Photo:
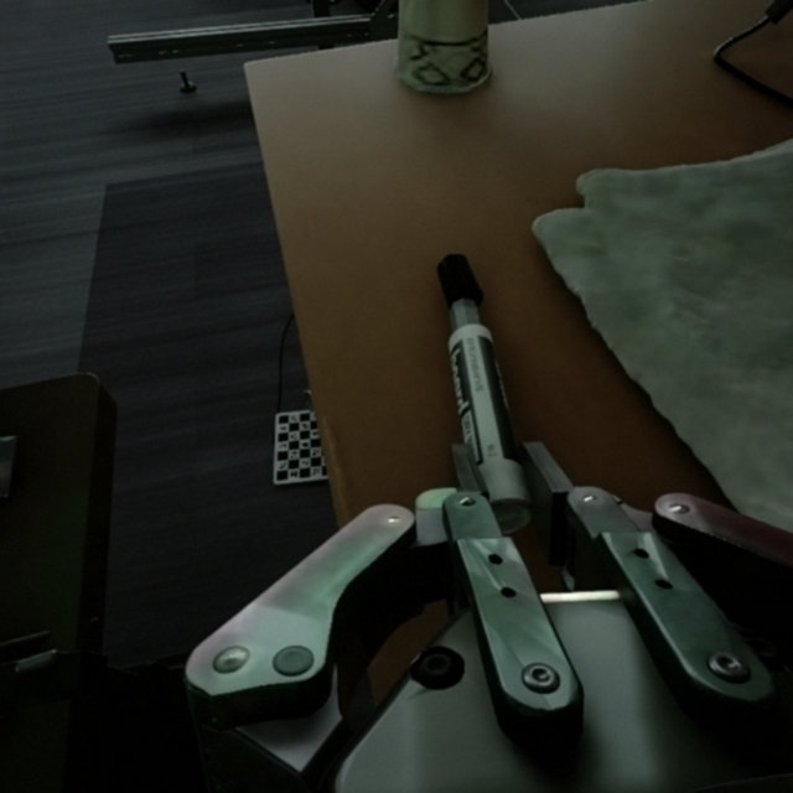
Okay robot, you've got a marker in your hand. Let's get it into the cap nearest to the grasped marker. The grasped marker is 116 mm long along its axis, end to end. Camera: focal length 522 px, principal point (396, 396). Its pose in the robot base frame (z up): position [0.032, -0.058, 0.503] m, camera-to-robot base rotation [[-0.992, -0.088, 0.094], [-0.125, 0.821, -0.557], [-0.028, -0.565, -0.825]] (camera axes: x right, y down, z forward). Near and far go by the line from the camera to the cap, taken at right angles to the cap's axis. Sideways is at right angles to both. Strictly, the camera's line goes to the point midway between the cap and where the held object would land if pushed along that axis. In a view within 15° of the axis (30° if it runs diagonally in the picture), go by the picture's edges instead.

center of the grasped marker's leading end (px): (464, 310)
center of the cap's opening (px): (465, 301)
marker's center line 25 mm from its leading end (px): (470, 341)
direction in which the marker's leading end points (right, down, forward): [-0.01, -0.66, 0.75]
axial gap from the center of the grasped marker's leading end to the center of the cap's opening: 4 mm
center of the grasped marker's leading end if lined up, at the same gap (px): (467, 306)
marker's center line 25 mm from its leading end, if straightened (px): (479, 350)
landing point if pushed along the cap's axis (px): (462, 304)
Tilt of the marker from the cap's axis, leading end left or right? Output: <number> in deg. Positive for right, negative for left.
+5
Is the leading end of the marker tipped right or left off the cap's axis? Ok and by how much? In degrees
5° right
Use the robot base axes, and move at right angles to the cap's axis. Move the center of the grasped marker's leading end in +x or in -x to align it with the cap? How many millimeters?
2 mm -x
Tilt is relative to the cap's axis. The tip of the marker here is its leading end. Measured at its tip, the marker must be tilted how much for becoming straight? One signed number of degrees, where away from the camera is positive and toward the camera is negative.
-16°
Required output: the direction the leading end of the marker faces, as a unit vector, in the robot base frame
[0.14, -0.96, -0.24]
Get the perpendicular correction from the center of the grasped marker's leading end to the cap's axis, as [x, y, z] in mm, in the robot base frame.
[-1.6, -0.5, 1.9]
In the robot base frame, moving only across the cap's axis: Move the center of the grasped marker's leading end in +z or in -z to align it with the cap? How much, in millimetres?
2 mm +z
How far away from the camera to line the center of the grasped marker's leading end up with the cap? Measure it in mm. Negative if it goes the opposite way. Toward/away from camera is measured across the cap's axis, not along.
-1
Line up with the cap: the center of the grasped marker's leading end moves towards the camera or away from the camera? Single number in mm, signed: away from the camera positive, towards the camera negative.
-1
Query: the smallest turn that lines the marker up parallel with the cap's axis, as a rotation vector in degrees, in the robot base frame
[-13, -4, 10]
